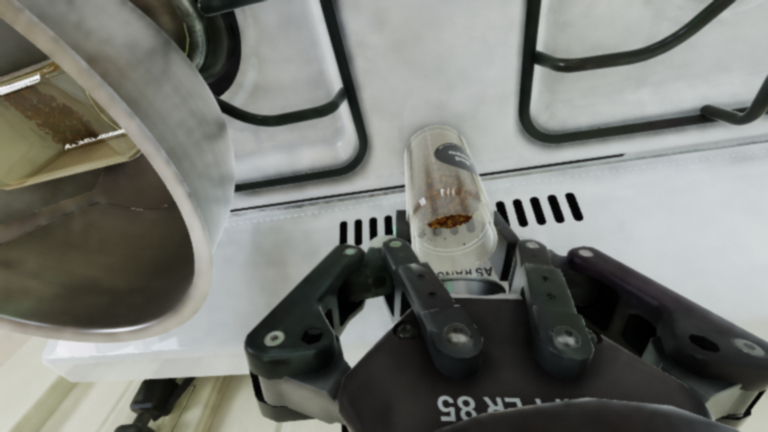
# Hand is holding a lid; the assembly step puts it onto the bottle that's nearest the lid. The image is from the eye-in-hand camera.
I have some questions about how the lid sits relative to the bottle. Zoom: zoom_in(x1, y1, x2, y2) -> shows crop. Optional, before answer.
zoom_in(340, 150, 560, 370)
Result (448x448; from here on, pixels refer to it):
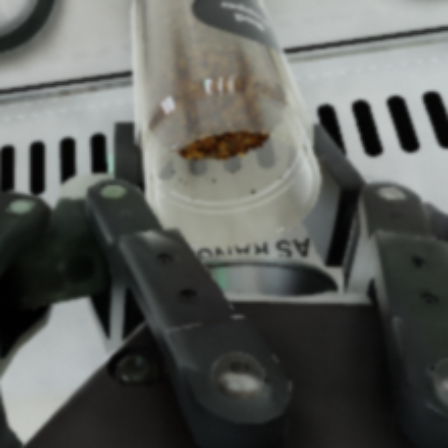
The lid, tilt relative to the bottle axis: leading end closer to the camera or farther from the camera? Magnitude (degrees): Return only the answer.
Closer, 13.3°
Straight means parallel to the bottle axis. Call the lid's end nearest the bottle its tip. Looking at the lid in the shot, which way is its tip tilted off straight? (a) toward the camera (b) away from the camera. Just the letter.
a
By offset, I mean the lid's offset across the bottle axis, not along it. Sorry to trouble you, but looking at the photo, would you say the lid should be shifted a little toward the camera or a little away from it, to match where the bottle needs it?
toward
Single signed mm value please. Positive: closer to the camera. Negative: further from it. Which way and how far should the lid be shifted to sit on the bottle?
20
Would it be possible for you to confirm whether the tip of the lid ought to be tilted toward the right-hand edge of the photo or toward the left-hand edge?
It ought to be tilted toward the left-hand edge.
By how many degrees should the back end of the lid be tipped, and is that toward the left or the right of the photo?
3.1°, toward the right.
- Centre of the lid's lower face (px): (232, 298)
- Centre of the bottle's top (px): (232, 193)
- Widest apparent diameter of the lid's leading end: 206 px
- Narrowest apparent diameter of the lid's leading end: 82 px
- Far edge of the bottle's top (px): (242, 249)
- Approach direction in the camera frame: [0.04, -0.62, 0.78]
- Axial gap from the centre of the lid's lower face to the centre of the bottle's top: 14 mm
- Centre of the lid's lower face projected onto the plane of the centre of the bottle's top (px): (224, 252)
